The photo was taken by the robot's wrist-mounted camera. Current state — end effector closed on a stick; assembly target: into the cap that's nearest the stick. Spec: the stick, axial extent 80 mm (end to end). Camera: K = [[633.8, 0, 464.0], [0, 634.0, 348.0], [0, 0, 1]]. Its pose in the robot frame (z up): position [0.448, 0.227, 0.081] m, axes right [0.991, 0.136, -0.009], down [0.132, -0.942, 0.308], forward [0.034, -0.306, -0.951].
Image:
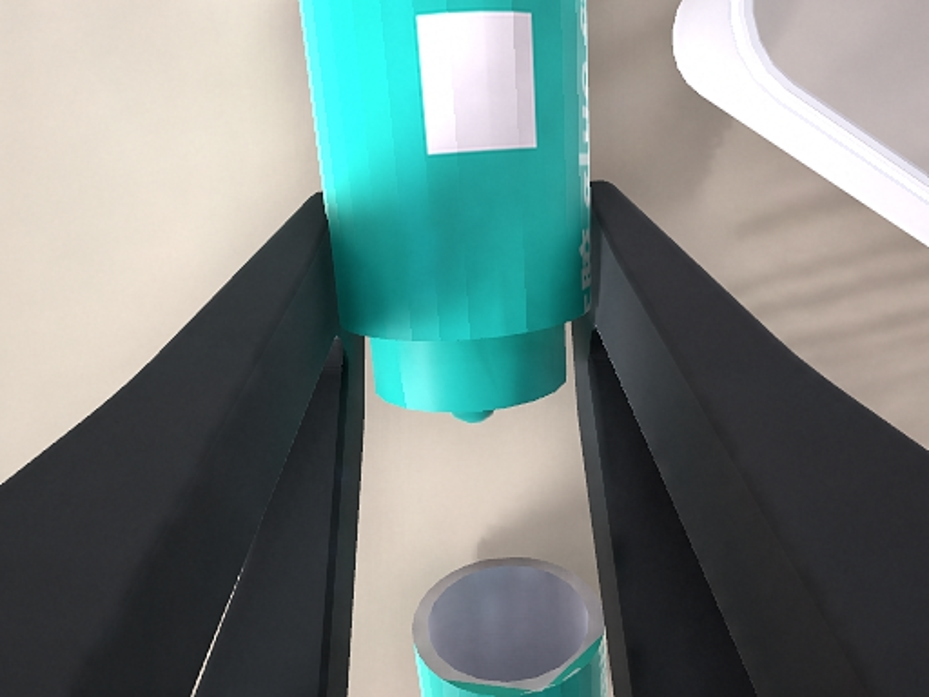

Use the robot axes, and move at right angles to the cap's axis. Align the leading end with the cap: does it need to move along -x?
No
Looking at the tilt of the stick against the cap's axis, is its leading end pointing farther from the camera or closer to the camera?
Closer
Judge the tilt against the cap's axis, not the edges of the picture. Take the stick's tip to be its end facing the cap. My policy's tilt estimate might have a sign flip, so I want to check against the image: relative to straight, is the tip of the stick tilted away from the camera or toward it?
The tip is tilted toward the camera.
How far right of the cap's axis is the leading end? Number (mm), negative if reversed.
-1.7
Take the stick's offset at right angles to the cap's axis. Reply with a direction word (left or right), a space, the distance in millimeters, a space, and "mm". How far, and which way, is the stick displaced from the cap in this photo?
left 1.7 mm
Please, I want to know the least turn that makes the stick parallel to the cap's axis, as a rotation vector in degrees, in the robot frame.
[3, 1, 2]
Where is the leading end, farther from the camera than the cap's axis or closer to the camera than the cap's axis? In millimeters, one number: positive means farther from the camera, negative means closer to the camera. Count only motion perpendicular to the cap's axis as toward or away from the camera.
-7.3
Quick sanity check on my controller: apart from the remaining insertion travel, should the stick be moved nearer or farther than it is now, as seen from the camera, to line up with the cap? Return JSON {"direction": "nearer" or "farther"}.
{"direction": "farther"}
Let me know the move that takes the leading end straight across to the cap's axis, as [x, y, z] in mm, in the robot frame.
[1.5, 0.4, -7.3]
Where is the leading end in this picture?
x=473, y=421
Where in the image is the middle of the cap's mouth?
x=507, y=616
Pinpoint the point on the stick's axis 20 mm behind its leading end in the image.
x=460, y=229
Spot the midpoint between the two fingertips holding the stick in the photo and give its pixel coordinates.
x=463, y=230
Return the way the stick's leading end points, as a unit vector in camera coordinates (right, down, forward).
[0.07, 0.96, 0.27]
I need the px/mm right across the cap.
7.6
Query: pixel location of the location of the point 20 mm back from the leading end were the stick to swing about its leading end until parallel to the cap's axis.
x=454, y=231
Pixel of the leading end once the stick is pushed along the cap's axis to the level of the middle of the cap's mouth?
x=497, y=661
